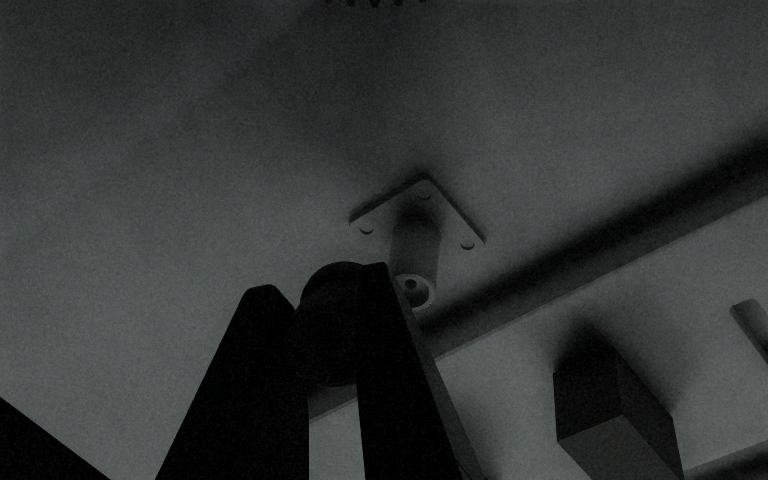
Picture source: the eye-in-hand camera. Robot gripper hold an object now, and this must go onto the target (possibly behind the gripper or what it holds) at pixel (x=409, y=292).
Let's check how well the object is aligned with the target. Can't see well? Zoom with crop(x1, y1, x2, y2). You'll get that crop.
crop(220, 230, 470, 480)
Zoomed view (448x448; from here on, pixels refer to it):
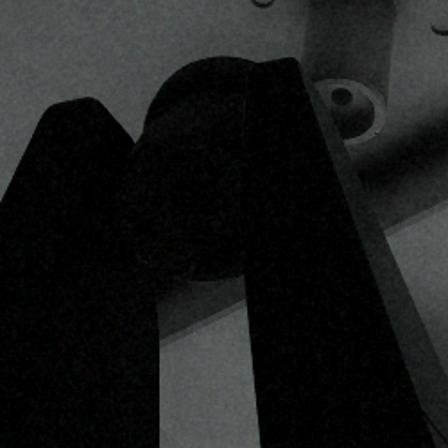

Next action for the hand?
Tilt the object's rear end 6° to the right and 14° further from the camera, pivoting on its leading end. Move the object 9 mm to the right and 2 mm nearer to the camera. Then slide it straight on.
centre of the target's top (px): [339, 112]
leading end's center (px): [231, 130]
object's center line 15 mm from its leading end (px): [194, 212]
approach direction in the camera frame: [0.10, -0.59, 0.80]
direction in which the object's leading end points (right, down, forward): [0.17, -0.37, 0.92]
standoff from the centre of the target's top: 2 mm
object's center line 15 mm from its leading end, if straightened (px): [206, 251]
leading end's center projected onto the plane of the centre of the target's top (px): [235, 113]
